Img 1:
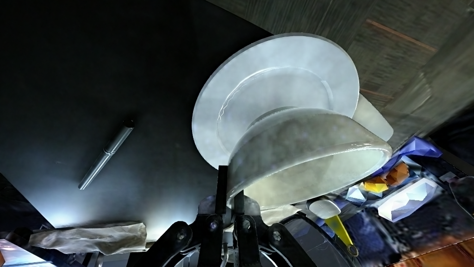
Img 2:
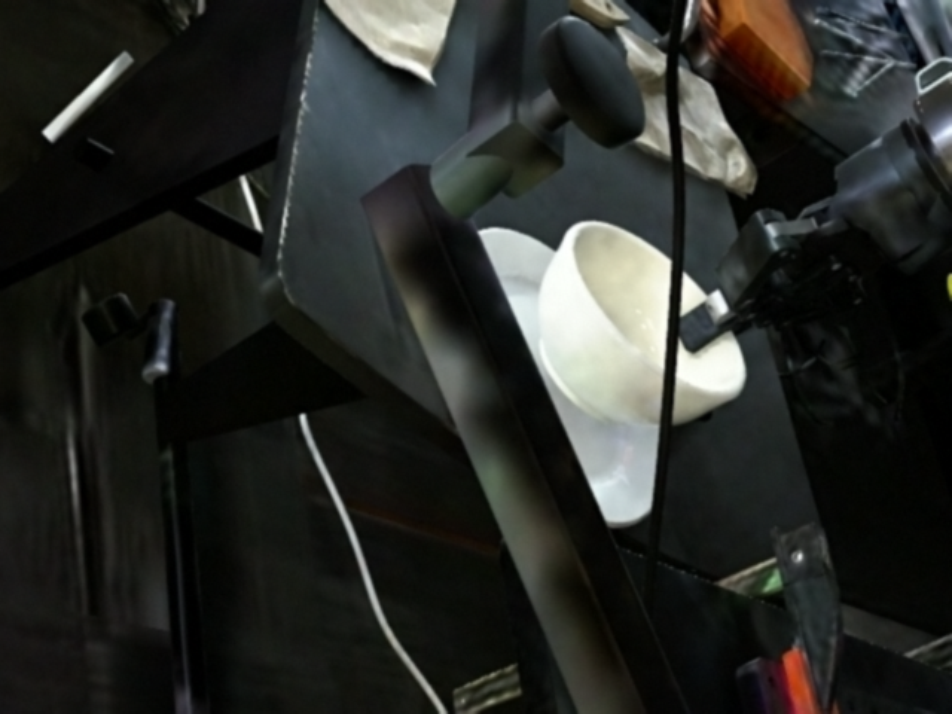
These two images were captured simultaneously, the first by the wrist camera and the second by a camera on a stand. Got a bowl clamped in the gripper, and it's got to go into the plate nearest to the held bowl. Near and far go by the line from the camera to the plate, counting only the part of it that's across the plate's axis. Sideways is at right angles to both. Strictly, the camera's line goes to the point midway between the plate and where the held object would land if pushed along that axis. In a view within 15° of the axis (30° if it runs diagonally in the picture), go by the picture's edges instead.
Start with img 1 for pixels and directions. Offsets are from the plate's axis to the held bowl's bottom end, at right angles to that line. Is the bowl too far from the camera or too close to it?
Too close to the camera, by 9.6 mm.
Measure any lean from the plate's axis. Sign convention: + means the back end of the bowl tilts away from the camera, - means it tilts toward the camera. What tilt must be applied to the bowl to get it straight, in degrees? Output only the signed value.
-13.2
